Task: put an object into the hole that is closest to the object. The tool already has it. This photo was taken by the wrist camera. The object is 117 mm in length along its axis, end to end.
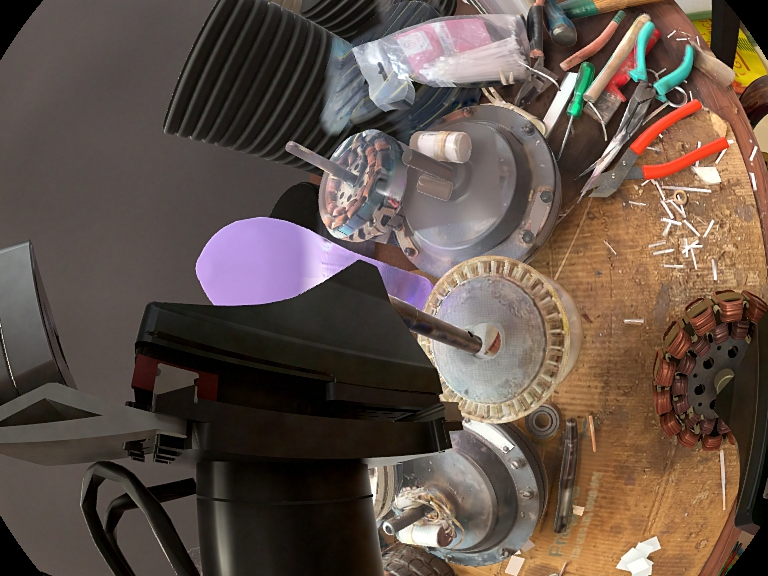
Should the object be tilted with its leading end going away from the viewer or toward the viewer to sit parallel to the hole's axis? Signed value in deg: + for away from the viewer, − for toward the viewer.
6
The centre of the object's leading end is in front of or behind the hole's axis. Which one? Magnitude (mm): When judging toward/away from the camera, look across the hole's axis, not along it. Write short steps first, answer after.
Leading end at (475, 345), hole at (484, 341)
Gap along the axis ≈ 3.6 mm
Pushed straight in, it lands at (477, 344)
Its miss has a component of 7.3 px away from the viewer
Scale that way ≈ 1.19 px/mm
Offset = 7.3 / 1.19 = 6.1 mm
Final answer: Behind, 6.1 mm
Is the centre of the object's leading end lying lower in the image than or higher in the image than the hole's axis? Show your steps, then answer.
Leading end at (475, 345), hole at (484, 341)
Gap along the axis ≈ 3.6 mm
Pushed straight in, it lands at (477, 344)
Its miss has a component of 2.4 px toward the bottom of the picture
Scale that way ≈ 1.34 px/mm
Offset = 2.4 / 1.34 = 1.8 mm
Final answer: Lower
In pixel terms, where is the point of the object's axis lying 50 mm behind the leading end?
(429, 326)
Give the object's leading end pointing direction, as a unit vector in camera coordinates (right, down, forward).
[0.77, 0.36, 0.53]
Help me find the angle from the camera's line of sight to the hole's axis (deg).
26°
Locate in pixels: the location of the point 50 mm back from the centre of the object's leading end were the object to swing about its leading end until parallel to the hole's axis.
(437, 351)
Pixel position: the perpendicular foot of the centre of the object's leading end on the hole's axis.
(481, 341)
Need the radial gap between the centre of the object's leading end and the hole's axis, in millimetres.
6.4 mm
